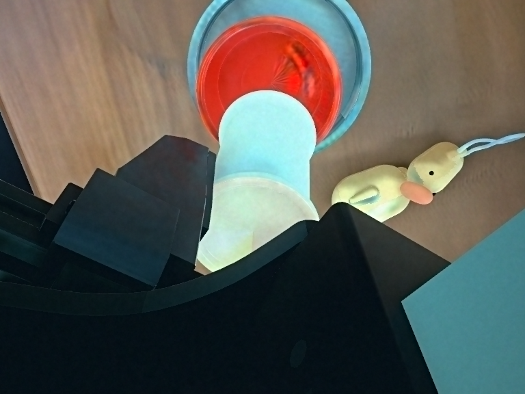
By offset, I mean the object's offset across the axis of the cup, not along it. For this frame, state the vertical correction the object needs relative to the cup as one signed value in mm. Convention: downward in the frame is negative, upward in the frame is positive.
+9.9 mm

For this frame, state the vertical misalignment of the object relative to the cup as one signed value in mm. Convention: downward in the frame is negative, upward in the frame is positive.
-9.9 mm

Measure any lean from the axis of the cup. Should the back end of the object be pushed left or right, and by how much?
Right, 2°

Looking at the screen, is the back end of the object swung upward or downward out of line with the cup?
downward

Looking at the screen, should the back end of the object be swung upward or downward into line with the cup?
upward
